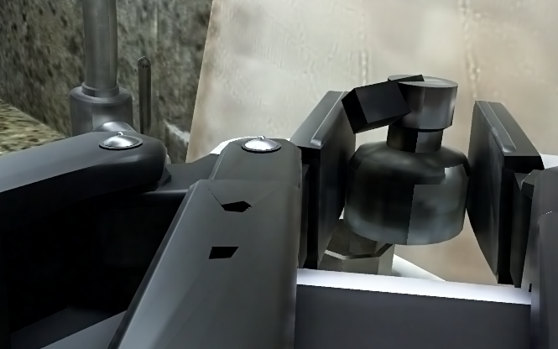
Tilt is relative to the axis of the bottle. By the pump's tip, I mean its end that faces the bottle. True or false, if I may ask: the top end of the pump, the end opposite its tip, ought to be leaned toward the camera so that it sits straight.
True

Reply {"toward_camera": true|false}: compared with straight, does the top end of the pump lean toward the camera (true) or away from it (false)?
{"toward_camera": false}

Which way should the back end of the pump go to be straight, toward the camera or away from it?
Toward the camera, by 4.6°.

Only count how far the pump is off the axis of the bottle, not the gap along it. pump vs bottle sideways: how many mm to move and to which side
11.1 mm, left

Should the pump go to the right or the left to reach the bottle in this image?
The left

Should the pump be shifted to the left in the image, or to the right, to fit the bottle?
It should be shifted to the left.
